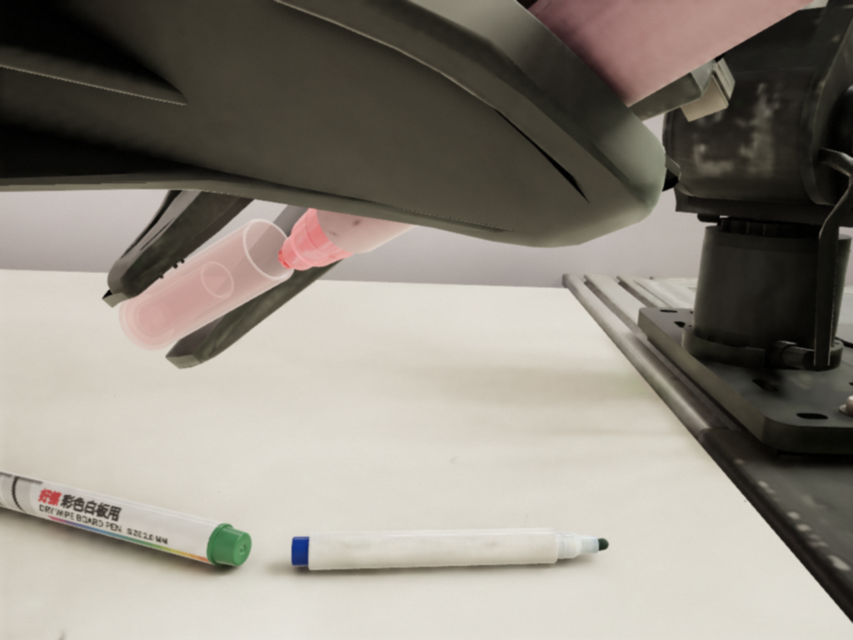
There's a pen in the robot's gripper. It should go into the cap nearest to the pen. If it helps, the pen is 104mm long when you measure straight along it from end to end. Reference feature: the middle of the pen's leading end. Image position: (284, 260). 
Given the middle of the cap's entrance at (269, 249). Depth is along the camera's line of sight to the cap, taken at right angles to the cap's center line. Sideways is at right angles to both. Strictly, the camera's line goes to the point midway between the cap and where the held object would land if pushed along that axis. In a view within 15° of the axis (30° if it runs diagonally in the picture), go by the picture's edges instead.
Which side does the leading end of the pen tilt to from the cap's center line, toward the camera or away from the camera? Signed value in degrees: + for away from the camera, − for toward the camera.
23

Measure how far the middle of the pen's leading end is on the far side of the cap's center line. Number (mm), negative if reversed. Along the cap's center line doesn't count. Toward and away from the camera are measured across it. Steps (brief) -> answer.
Leading end at (284, 260), cap at (269, 249)
Gap along the axis ≈ 8.5 mm
Pushed straight in, it lands at (252, 278)
Its miss has a component of 29.2 px toward the camera
Scale that way ≈ 3.8 px/mm
Offset = 29.2 / 3.8 = 7.7 mm
Answer: -7.7
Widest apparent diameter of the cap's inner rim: 59 px
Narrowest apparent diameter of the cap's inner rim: 39 px
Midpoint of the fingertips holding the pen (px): (532, 131)
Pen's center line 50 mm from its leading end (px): (440, 150)
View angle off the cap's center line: 48 degrees
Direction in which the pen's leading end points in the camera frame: [-0.52, 0.19, 0.84]
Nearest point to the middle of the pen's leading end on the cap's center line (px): (300, 232)
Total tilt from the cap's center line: 23 degrees
